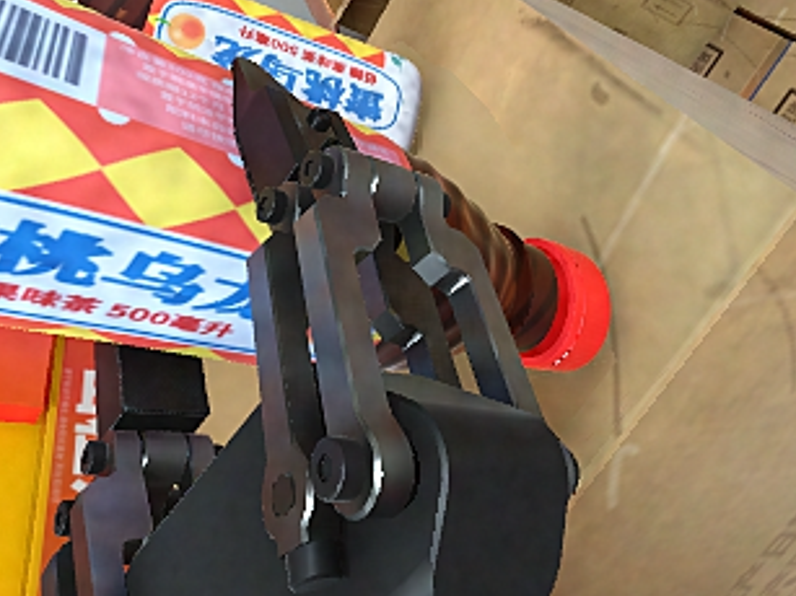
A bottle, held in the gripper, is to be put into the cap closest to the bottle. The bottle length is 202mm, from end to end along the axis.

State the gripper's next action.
Tilt the bottle's tail end 3 deg away from the camera, pivoting on its leading end. Then push it straight in.
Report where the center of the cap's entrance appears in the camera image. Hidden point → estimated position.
(528, 299)
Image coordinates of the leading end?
(516, 296)
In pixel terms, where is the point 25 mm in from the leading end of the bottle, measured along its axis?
(459, 280)
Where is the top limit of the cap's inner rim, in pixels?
(536, 245)
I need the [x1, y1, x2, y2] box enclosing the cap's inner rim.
[492, 245, 569, 357]
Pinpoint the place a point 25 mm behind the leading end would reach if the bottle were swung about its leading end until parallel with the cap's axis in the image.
(456, 282)
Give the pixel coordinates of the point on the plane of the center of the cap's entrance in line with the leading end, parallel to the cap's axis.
(529, 299)
